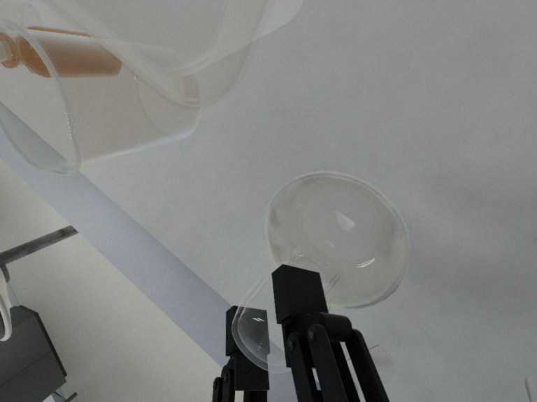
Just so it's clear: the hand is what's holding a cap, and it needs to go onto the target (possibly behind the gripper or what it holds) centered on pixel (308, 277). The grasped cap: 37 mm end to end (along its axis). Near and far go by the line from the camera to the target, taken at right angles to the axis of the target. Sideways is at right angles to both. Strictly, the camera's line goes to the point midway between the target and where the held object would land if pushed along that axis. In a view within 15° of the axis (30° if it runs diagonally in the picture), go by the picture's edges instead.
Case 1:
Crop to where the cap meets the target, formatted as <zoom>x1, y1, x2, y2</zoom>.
<zoom>230, 250, 360, 380</zoom>
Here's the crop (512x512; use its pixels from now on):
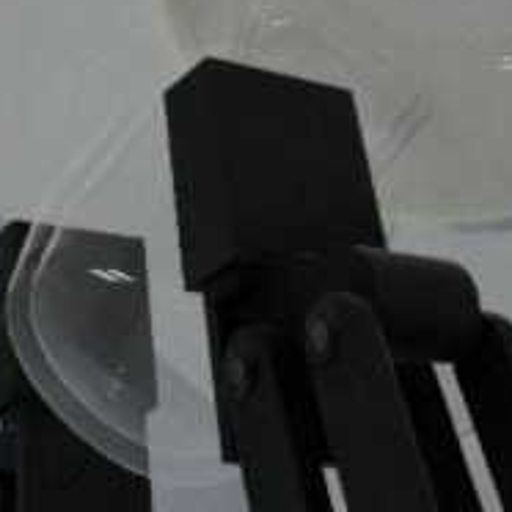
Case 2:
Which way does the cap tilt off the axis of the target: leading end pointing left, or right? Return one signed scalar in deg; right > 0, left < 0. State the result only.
+1
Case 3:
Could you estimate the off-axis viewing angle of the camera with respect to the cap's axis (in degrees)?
45°
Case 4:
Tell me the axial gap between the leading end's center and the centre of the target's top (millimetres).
10 mm
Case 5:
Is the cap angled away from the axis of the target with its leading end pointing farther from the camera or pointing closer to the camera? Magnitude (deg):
Closer, 1°
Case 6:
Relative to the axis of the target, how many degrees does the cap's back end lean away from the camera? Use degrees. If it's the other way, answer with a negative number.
+1
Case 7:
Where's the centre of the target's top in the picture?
(308, 107)
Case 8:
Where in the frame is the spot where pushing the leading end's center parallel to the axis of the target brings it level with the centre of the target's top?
(295, 113)
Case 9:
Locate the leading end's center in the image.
(265, 160)
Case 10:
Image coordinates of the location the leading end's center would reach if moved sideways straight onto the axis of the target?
(278, 154)
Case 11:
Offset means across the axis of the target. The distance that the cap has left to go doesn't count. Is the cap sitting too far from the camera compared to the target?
Yes
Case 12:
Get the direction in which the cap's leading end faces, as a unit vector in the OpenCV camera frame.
[0.49, -0.34, 0.80]
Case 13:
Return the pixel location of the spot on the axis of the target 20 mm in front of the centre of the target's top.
(246, 205)
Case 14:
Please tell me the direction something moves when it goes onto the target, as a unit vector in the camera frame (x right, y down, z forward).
[0.46, -0.34, 0.82]
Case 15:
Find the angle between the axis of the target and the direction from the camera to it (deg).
41°
